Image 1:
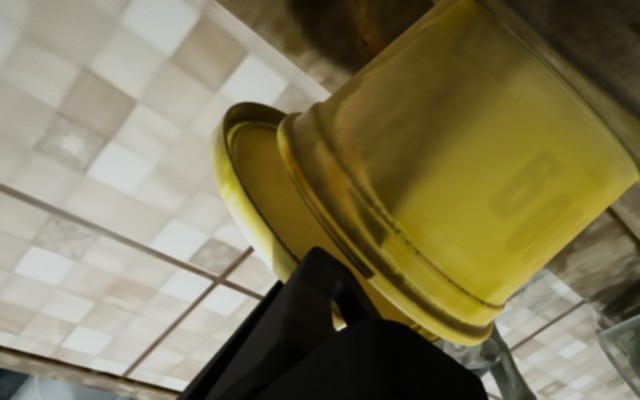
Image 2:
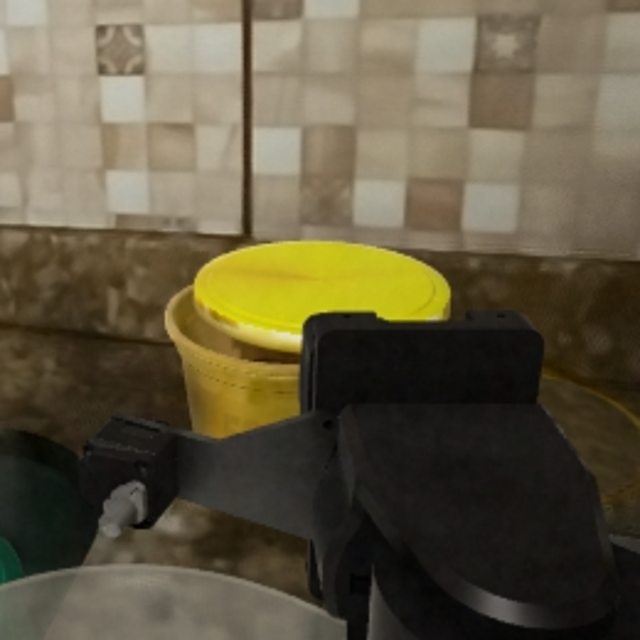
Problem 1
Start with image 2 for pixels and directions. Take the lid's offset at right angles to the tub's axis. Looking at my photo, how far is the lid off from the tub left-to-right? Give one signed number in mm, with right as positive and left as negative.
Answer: +15.9 mm

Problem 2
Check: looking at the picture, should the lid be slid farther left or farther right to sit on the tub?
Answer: Farther left

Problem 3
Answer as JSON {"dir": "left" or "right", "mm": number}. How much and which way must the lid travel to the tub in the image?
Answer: {"dir": "left", "mm": 15.9}
